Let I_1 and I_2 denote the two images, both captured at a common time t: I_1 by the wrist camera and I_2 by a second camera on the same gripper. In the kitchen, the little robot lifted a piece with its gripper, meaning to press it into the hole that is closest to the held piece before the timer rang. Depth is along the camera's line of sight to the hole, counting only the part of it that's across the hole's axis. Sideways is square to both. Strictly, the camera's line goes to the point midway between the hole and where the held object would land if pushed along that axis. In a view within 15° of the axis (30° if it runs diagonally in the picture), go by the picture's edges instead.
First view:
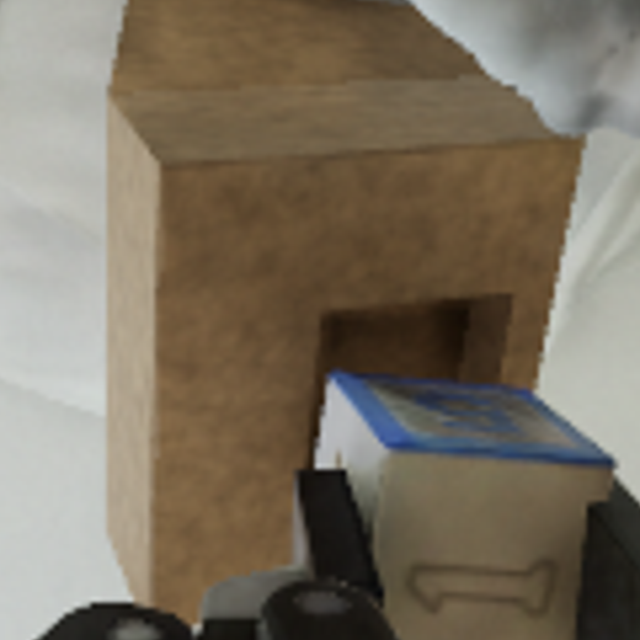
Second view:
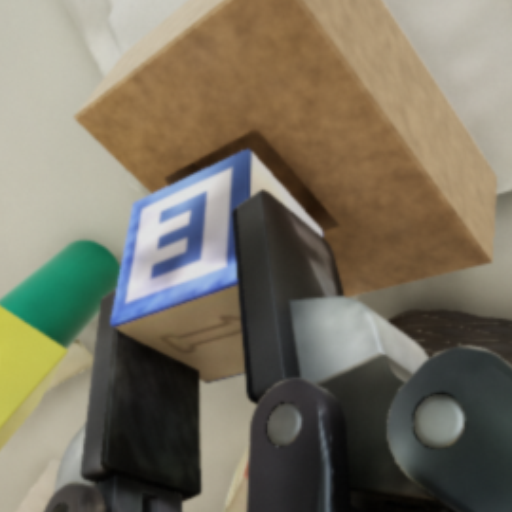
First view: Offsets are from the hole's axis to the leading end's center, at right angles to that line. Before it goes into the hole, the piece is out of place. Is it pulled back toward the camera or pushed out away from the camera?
Pushed out

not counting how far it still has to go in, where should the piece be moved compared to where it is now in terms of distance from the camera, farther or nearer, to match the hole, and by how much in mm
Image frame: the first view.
nearer, 2.0 mm

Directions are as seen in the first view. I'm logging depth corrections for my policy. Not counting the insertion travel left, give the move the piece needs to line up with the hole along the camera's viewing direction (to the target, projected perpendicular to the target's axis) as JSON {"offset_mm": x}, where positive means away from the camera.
{"offset_mm": -2.0}

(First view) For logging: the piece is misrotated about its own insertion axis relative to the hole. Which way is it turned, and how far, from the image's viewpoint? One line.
clockwise 8 degrees

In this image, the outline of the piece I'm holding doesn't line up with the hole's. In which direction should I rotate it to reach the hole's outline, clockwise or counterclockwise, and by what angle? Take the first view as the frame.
Counterclockwise, 8°.

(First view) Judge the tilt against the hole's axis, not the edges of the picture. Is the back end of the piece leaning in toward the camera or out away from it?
toward

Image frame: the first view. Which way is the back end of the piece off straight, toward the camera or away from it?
Toward the camera, by 16°.

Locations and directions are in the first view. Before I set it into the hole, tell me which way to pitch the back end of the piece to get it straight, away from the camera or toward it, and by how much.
Away from the camera by 16°

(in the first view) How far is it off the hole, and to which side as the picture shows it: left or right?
7.1 mm to the left

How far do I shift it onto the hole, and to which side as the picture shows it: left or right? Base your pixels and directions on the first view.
7.1 mm to the right

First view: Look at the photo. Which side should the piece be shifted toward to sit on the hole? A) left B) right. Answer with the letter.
B

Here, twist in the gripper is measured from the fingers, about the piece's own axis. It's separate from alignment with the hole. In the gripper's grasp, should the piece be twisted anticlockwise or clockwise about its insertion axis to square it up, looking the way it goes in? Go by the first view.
Anticlockwise
